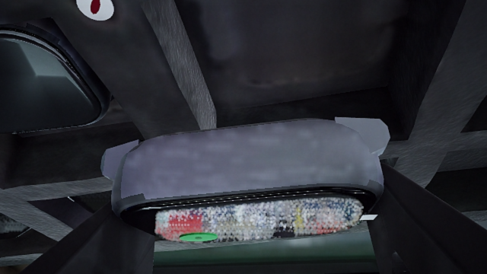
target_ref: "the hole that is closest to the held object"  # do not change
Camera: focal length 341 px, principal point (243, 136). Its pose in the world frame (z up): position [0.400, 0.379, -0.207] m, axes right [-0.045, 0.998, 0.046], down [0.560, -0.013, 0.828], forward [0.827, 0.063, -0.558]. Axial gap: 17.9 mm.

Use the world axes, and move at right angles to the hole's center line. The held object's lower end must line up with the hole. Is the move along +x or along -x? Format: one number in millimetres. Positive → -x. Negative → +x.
0

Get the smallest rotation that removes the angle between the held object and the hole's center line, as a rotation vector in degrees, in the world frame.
[0, -8, 0]

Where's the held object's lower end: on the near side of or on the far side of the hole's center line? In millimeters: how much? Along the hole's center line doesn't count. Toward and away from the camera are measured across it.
Near side, 3 mm

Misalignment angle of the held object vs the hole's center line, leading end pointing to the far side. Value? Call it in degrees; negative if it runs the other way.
-7.8

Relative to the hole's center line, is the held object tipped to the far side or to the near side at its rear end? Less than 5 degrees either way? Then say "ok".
Far side

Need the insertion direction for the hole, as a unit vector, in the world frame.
[0.00, 0.00, -1.00]

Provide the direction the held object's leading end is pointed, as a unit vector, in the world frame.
[-0.14, -0.01, -0.99]

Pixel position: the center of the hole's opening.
(308, 88)

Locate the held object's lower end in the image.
(247, 155)

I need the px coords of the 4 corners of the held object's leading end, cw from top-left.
(121, 131), (355, 104), (337, 172), (181, 187)

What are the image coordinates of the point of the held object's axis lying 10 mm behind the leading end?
(250, 203)

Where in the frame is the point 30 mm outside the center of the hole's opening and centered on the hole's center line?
(332, 209)

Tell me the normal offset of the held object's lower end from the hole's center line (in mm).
15 mm

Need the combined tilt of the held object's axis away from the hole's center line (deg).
7.9 degrees
